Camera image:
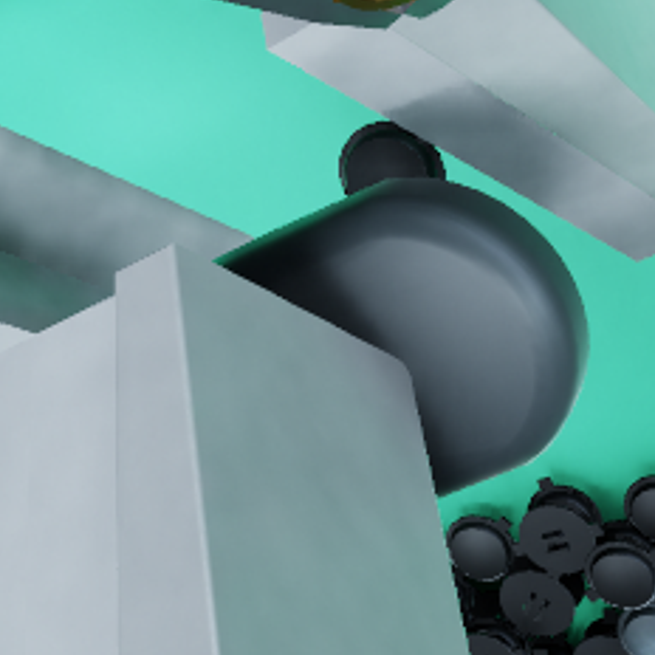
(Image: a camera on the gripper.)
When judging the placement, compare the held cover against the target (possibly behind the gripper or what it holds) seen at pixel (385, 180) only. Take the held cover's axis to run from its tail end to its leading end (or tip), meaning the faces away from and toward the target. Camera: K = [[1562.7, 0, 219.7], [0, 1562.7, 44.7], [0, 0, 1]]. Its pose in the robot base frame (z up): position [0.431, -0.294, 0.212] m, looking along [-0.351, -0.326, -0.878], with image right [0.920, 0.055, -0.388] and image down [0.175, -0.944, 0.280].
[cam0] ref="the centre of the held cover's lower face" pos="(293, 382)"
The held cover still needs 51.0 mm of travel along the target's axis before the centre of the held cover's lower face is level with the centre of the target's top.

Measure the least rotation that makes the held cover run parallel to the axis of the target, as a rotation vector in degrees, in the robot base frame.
[0, 2, 0]
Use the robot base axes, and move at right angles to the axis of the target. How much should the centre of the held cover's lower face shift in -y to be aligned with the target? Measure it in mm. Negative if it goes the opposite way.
+5.9
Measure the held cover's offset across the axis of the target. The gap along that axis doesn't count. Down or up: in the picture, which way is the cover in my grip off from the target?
up
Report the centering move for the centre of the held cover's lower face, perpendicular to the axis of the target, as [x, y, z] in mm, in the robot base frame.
[-8.3, -5.9, 0.0]
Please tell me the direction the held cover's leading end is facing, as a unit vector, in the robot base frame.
[0.04, 0.00, -1.00]
